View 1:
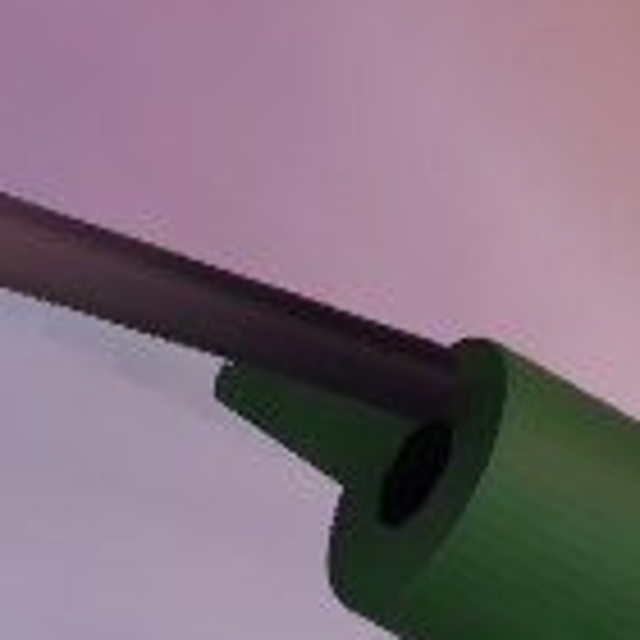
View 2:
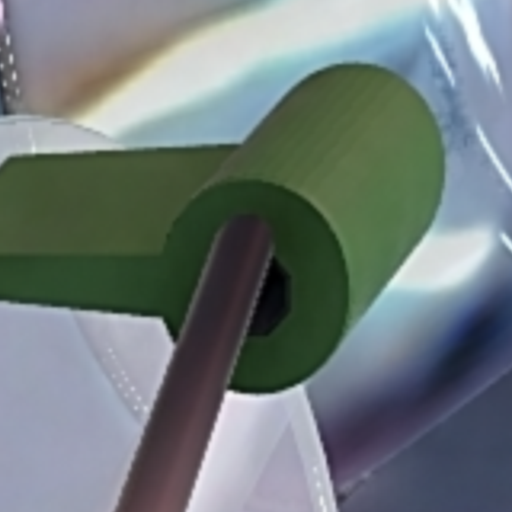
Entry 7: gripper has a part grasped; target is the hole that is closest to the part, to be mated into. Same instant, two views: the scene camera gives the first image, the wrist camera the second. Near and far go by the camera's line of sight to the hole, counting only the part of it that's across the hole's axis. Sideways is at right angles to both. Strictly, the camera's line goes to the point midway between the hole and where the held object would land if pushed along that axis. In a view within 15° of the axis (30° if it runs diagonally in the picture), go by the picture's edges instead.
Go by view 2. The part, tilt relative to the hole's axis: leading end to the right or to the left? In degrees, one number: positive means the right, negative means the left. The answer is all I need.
-15

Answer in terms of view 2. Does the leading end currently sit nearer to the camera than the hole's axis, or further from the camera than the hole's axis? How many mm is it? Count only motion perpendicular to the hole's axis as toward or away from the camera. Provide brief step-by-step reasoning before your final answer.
View 2: leading end at (244, 242), hole at (250, 292)
View 1: leading end at (432, 382), hole at (415, 471)
Let g be the gap along the axis, d the offset away from view 2's camera, and s the offset to the right in view 2
s ≈ -3.0 mm
In view 2 it looks -2.1 mm out along the axis: 0.56 g + 0.83 d + 0.01 s = -2.1
In view 1 it looks 1.6 mm out along the axis: 0.92 g + 0.27 d - 0.3 s = 1.6
Solving: g = 1.9 mm, d = -3.7 mm
=> nearer, 3.7 mm
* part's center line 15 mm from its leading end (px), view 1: (217, 311)
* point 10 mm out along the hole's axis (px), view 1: (270, 392)
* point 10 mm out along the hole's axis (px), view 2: (197, 357)
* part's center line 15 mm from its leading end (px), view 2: (199, 371)
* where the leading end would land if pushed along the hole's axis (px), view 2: (254, 230)
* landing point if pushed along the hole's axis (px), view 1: (458, 397)

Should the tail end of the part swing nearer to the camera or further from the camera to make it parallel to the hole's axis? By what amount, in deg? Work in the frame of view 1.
further, 12°
